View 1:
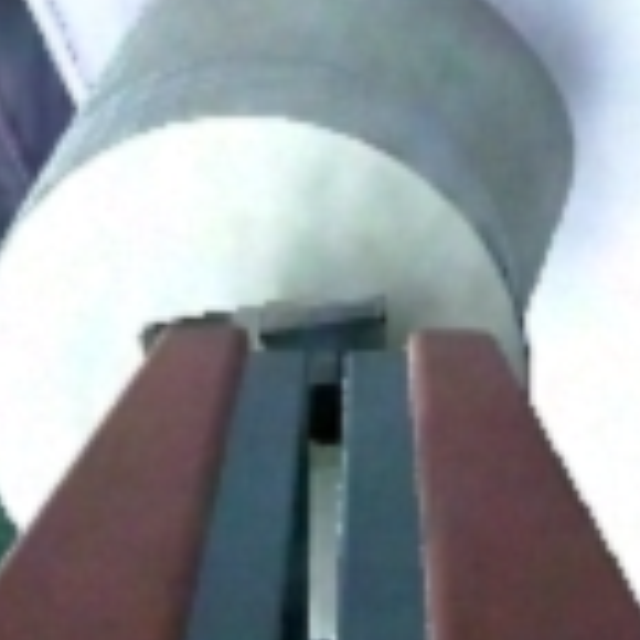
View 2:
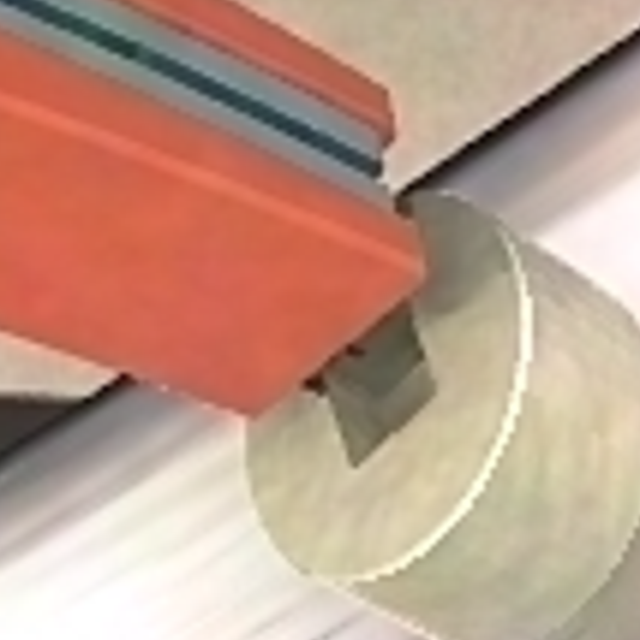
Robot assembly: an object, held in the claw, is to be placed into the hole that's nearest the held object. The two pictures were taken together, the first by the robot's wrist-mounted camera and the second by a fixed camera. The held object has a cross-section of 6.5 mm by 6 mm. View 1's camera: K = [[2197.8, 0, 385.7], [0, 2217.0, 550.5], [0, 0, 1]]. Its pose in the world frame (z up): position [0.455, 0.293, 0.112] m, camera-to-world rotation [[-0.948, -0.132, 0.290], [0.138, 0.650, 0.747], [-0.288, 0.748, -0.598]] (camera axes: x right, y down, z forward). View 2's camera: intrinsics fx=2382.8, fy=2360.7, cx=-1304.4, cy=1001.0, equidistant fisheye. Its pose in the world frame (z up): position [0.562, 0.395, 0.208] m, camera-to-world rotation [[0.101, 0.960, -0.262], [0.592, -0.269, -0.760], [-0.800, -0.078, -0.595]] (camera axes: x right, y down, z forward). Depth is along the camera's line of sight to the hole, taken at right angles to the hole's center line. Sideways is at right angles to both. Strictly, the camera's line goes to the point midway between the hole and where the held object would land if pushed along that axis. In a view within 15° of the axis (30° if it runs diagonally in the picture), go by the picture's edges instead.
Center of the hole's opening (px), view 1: x=249, y=395
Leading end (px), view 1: x=331, y=352
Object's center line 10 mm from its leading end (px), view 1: x=328, y=410
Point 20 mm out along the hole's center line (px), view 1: x=226, y=542
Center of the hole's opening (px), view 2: x=377, y=381
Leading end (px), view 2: x=334, y=344
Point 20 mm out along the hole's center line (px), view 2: x=176, y=270
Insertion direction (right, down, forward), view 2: [0.96, 0.26, 0.09]
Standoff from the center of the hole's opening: 1 mm
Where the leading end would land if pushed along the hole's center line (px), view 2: x=344, y=350
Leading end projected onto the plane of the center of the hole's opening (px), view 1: x=331, y=345

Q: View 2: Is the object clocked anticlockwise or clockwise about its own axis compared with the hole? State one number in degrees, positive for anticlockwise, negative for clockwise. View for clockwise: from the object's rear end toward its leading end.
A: -1

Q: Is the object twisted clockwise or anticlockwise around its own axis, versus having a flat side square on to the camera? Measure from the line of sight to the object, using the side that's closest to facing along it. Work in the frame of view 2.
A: Clockwise

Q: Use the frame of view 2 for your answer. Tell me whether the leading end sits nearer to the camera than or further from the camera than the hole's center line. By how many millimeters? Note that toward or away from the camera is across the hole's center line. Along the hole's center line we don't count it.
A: 5 mm further

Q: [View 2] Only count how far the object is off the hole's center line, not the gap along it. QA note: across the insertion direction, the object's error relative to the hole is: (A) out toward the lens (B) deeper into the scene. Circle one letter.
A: B

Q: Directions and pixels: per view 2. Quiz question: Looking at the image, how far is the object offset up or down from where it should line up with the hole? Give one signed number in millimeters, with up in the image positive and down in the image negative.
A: +1 mm

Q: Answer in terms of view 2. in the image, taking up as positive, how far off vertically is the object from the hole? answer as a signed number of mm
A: +1 mm

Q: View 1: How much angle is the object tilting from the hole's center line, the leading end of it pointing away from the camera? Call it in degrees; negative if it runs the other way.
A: 2
